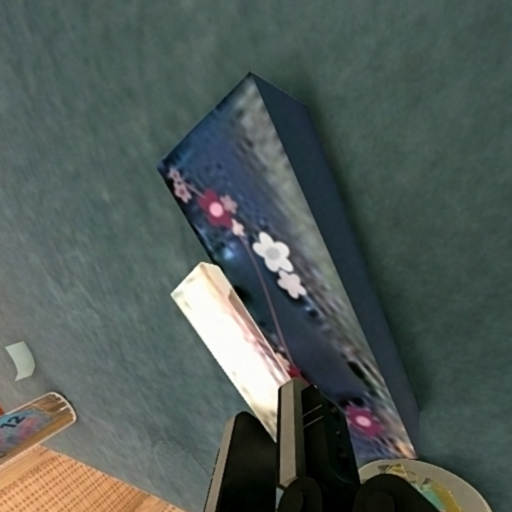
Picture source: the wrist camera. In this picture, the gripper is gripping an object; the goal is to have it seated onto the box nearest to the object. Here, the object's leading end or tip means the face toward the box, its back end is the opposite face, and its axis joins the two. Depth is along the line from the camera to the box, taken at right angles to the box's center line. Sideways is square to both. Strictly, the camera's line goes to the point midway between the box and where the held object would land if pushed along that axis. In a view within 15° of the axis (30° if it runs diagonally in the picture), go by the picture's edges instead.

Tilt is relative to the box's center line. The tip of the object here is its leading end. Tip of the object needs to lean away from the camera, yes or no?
No
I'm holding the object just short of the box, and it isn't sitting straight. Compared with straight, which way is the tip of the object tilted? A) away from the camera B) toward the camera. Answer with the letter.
A
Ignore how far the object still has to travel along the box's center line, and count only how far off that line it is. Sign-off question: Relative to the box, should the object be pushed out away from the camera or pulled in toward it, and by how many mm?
In toward the camera, 11 mm
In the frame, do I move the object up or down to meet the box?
up
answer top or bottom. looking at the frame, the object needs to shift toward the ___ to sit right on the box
top
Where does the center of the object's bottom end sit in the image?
(253, 360)
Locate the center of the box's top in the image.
(292, 318)
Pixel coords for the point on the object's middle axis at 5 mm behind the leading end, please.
(247, 364)
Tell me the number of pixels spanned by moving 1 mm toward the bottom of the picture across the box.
2.3
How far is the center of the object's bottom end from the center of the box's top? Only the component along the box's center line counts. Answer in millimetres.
25 mm
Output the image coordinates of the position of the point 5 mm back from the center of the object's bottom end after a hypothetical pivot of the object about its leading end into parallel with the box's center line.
(246, 366)
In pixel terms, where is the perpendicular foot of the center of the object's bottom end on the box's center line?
(265, 340)
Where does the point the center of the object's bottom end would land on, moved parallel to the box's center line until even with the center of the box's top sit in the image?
(281, 337)
